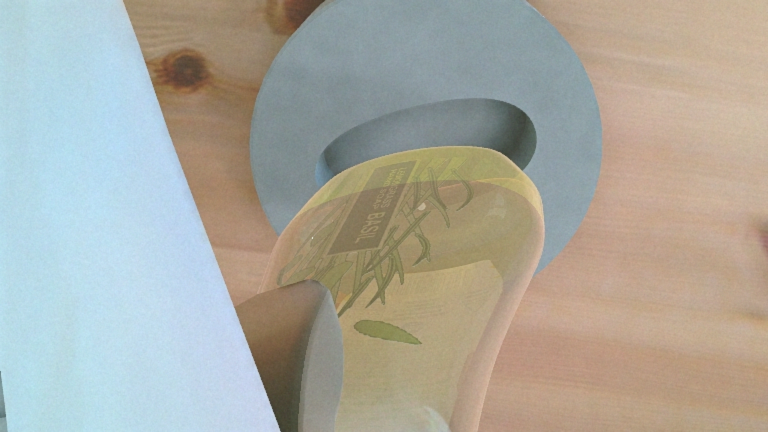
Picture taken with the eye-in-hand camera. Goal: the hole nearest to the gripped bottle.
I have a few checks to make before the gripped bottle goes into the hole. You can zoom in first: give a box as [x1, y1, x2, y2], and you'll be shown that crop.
[130, 0, 550, 420]
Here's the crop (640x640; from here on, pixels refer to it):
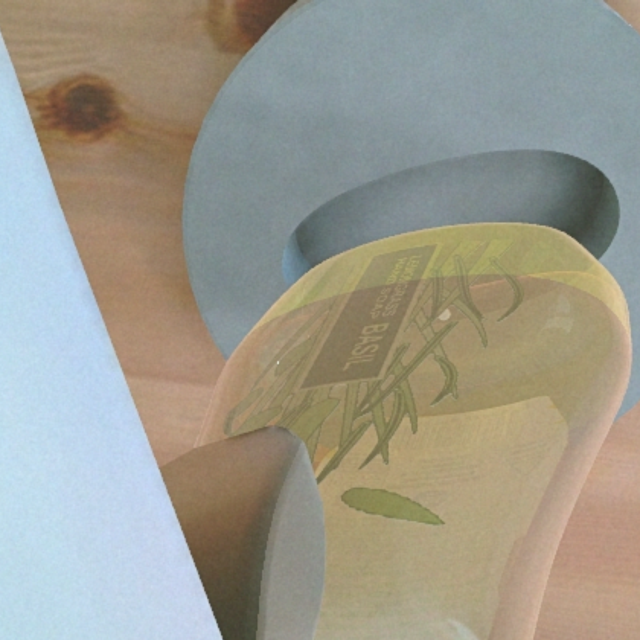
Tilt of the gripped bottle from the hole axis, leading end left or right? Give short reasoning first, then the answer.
Leading end at (445, 309)
50 mm back along its center line: (394, 430)
If it were straight, that would be at (447, 420)
The difference has a component of 53.6 px left
At about 6.01 px/mm, that's 53.6 / 6.01 = 8.9 mm
Its back end leans asin(8.9 / 50) = 10° that way, so its leading end points right
So: right
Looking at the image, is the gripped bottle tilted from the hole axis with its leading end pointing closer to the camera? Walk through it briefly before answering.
Leading end at (445, 309)
50 mm back along its center line: (394, 430)
If it were straight, that would be at (447, 420)
The difference has a component of 11.7 px farther from the camera
At about 5.36 px/mm, that's 11.7 / 5.36 = 2.2 mm
Its back end leans asin(2.2 / 50) = 3° that way, so its leading end points closer to the camera
So: yes
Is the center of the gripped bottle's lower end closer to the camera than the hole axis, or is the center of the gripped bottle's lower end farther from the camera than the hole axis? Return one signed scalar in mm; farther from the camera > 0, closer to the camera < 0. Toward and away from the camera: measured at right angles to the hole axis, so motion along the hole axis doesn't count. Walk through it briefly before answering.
Leading end at (445, 309), hole at (448, 242)
Gap along the axis ≈ 29.9 mm
Pushed straight in, it lands at (444, 261)
Its miss has a component of 18.5 px farther from the camera
Scale that way ≈ 4.17 px/mm
Offset = 18.5 / 4.17 = 4.4 mm
So: 4.4
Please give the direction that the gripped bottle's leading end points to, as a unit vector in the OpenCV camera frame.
[0.21, -0.42, 0.88]
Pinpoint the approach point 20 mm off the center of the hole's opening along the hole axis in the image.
(449, 272)
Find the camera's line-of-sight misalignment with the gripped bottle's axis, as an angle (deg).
26
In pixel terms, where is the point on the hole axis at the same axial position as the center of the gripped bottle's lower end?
(449, 288)
